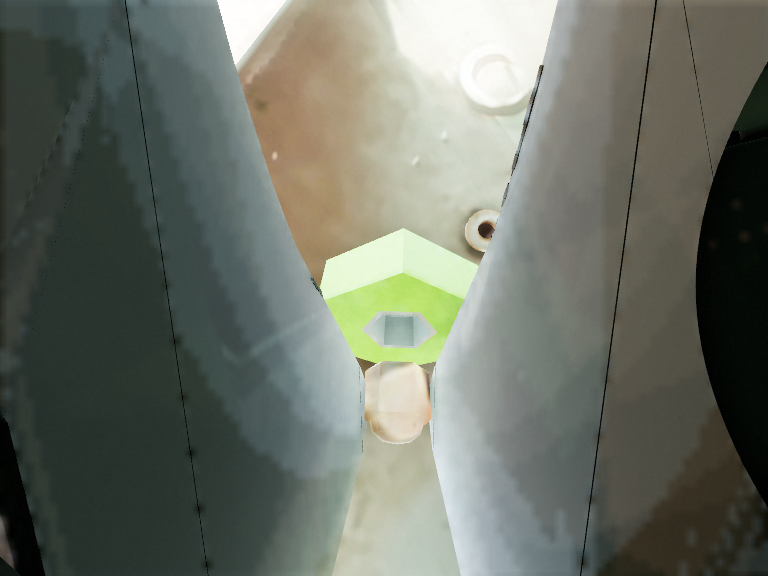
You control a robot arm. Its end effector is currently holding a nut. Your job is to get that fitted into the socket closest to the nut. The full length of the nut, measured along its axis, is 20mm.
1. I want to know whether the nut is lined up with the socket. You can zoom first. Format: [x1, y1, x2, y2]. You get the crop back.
[310, 250, 530, 470]
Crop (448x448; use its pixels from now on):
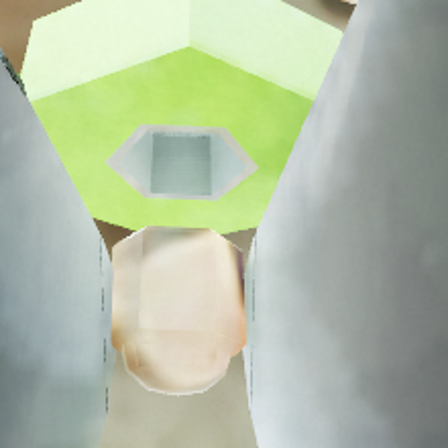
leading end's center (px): (177, 242)
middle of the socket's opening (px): (181, 165)
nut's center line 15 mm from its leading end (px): (175, 350)
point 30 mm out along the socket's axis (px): (177, 357)
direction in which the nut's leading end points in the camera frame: [0.04, -0.85, 0.53]
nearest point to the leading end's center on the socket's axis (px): (179, 243)
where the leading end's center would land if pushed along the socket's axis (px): (179, 164)

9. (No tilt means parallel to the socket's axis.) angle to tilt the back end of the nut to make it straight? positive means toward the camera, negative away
+8°

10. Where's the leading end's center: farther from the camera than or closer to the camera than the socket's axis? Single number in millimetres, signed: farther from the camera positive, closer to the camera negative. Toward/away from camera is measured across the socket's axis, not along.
-0.2

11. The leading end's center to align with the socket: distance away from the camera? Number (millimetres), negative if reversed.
0.2

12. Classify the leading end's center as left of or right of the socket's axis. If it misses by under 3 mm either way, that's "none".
none
